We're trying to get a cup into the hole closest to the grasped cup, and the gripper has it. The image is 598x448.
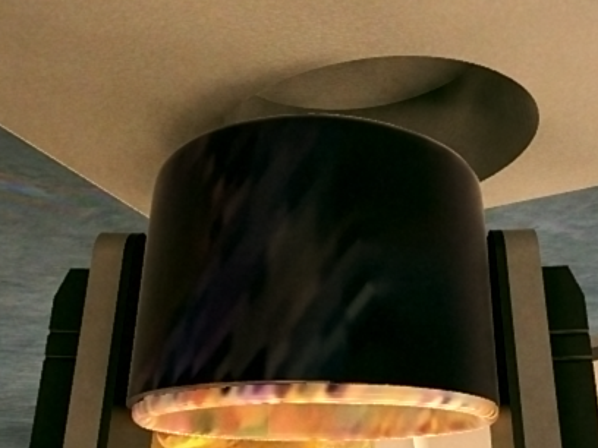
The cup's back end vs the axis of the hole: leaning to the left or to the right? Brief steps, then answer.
Leading end at (315, 183)
30 mm back along its center line: (312, 350)
If it were straight, that would be at (331, 349)
The difference has a component of 19.3 px to the left
At about 6.09 px/mm, that's 19.3 / 6.09 = 3.2 mm
Its back end leans asin(3.2 / 30) = 6° that way, so its leading end points to the right
Answer: Left

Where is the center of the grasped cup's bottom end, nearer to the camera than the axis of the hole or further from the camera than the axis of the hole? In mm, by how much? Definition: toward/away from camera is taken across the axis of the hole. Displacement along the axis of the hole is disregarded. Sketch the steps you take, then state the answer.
Leading end at (315, 183), hole at (373, 150)
Gap along the axis ≈ 6.9 mm
Pushed straight in, it lands at (312, 148)
Its miss has a component of 9.2 px nearer to the camera
Scale that way ≈ 2.53 px/mm
Offset = 9.2 / 2.53 = 3.6 mm
Answer: Nearer, 3.6 mm

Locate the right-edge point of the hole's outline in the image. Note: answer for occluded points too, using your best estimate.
(538, 131)

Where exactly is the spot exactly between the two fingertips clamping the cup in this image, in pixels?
(316, 258)

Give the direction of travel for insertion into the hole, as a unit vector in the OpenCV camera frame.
[-0.09, -0.95, 0.30]

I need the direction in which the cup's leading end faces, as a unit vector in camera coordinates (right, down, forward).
[0.02, -0.95, 0.30]

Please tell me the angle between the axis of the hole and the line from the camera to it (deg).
64°

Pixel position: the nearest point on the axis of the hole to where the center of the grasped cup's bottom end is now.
(377, 184)

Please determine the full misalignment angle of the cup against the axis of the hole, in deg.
6°
